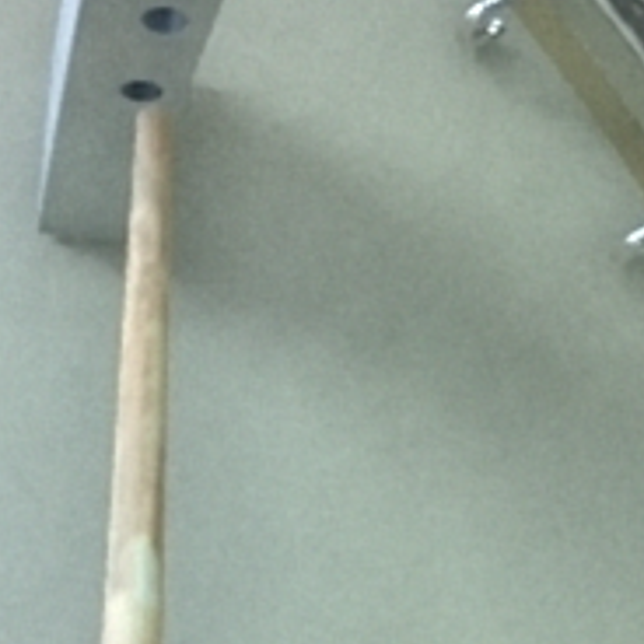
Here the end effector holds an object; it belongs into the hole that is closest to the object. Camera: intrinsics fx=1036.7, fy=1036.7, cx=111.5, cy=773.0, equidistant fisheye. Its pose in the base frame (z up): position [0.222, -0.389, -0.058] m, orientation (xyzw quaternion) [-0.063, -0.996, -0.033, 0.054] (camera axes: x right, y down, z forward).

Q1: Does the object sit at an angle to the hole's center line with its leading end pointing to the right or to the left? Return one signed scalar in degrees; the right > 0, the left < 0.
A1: -0.7
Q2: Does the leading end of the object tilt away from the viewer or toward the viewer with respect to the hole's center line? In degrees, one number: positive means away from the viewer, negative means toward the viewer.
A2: 5.9
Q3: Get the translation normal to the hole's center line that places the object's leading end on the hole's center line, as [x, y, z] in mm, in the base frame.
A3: [1.6, -0.3, -2.3]
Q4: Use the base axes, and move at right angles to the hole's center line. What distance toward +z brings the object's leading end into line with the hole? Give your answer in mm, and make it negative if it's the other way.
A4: -2.3
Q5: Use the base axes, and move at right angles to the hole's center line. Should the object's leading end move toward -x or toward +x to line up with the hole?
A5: +x
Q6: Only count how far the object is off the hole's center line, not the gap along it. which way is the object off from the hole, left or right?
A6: right
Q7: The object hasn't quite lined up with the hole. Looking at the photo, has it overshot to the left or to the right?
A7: It has overshot to the right.
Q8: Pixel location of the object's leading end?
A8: (154, 115)
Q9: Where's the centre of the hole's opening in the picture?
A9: (141, 91)
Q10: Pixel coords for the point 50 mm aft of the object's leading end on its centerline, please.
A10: (141, 464)
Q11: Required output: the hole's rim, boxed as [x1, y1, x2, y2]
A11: [120, 80, 162, 102]
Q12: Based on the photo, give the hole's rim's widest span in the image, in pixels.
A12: 43 px
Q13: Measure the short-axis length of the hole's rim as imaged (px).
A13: 23 px
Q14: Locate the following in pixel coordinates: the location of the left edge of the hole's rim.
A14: (120, 90)
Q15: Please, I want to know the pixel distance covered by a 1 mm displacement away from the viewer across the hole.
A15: 4.0
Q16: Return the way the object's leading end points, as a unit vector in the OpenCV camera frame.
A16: [0.04, -1.00, 0.05]
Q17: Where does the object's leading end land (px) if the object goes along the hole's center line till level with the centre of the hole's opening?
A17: (156, 83)
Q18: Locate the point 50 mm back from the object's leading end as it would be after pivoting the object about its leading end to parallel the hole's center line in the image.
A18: (134, 476)
